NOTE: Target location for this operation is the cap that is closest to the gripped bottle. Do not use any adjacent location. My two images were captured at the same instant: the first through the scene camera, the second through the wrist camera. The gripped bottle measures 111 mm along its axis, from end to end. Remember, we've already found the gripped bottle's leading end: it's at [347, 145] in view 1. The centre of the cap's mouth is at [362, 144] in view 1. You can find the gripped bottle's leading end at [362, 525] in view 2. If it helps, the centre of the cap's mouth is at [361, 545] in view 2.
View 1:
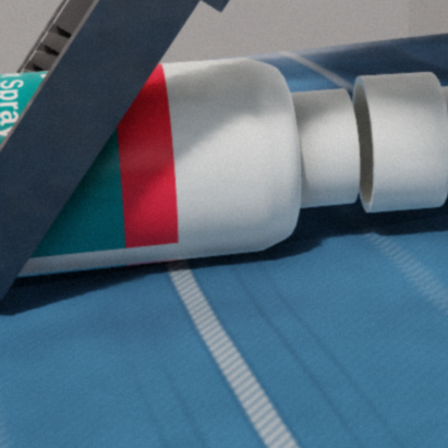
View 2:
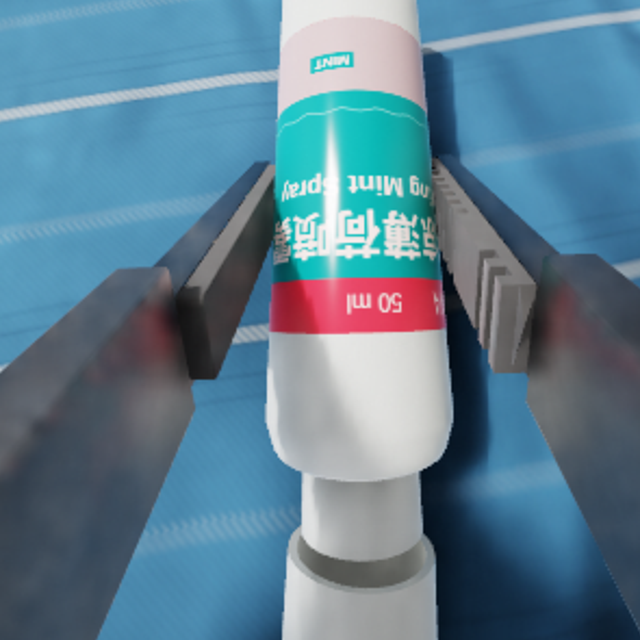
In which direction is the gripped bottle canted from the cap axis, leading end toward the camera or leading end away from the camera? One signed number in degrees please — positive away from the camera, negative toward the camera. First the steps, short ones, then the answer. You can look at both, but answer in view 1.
If it were straight, the gripped bottle would be seen about 82° from end-on
It's seen about 79° from end-on
Its rear end leans 82 - 79 = 3° toward the camera, so its leading end points away from the camera
=> 3
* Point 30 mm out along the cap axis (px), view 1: [193, 156]
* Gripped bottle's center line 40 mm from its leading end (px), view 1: [119, 165]
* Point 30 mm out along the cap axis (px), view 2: [364, 352]
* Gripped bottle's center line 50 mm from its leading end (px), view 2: [355, 235]
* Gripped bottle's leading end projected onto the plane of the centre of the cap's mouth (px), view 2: [361, 545]
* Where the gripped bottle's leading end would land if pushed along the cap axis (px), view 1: [362, 144]
